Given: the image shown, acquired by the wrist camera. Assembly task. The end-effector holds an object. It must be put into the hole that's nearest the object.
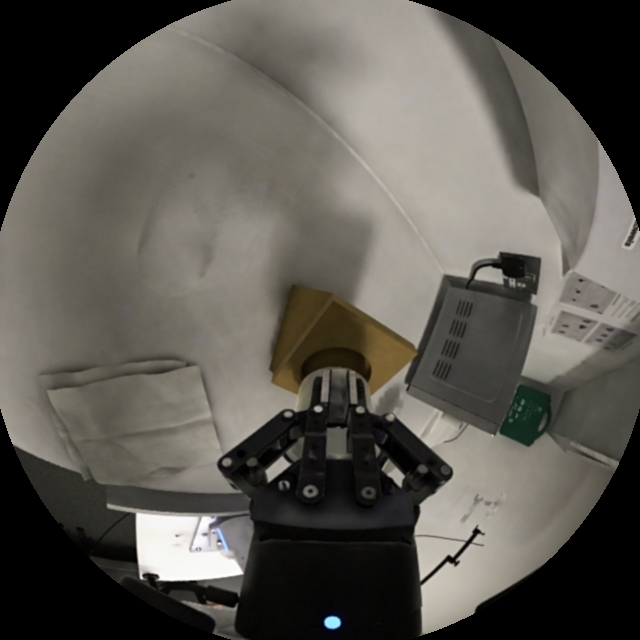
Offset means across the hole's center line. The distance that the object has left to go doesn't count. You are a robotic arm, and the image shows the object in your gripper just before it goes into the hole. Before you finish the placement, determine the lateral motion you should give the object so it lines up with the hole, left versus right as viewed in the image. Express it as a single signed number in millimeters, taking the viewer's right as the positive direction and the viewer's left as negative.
+2.1 mm

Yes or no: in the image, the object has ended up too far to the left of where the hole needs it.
Yes

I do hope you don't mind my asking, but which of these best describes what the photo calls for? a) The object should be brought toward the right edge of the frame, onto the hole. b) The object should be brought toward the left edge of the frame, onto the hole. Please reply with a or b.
a

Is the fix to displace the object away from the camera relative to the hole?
No

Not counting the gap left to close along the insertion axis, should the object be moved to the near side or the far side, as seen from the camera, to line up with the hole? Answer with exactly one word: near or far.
near

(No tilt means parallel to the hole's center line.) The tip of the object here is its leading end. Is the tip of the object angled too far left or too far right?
Too far right

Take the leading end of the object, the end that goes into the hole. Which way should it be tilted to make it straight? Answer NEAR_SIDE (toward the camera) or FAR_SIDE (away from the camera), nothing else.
NEAR_SIDE
